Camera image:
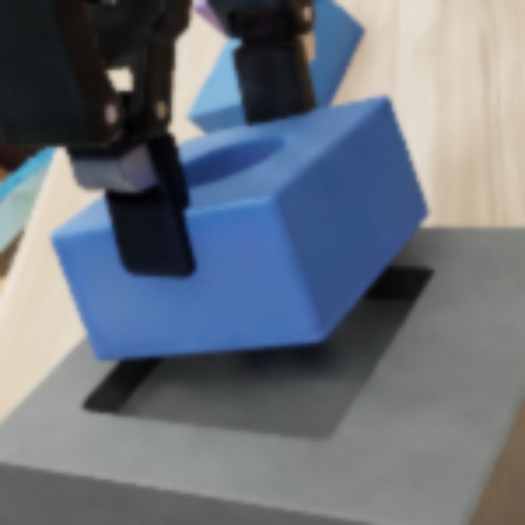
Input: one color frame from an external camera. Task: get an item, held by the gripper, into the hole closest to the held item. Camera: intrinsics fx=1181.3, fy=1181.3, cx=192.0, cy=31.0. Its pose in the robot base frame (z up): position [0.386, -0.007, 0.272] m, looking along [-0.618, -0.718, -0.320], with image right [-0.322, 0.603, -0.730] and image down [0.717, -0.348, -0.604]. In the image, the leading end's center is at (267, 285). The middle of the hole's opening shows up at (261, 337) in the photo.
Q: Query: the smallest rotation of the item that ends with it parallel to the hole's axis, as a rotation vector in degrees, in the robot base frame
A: [-8, 3, -5]
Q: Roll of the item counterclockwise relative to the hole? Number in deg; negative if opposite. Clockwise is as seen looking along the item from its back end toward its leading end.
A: 0.5
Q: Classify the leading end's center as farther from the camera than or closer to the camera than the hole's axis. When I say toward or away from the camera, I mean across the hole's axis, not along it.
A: farther
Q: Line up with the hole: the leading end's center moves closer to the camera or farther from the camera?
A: closer
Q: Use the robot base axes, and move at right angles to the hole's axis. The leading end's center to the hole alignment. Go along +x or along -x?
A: +x
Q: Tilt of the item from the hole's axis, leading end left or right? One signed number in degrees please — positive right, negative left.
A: 4.2
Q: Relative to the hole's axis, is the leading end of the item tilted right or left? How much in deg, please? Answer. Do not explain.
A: 4.2 degrees right
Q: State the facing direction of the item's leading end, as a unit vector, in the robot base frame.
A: [0.48, -0.20, -0.85]
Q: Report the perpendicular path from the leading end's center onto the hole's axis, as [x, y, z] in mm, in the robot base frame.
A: [9.2, 1.6, 3.8]
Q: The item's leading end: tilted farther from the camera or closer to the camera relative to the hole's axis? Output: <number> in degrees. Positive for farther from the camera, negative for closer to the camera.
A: -8.8
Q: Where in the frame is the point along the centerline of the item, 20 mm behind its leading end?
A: (242, 221)
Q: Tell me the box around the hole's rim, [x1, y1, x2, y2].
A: [74, 260, 438, 442]
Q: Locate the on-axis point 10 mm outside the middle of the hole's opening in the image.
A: (251, 306)
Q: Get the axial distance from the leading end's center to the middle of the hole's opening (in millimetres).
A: 10.1
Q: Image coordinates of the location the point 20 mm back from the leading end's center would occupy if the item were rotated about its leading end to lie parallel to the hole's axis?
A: (249, 223)
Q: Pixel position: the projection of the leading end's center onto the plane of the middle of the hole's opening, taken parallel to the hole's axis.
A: (276, 316)
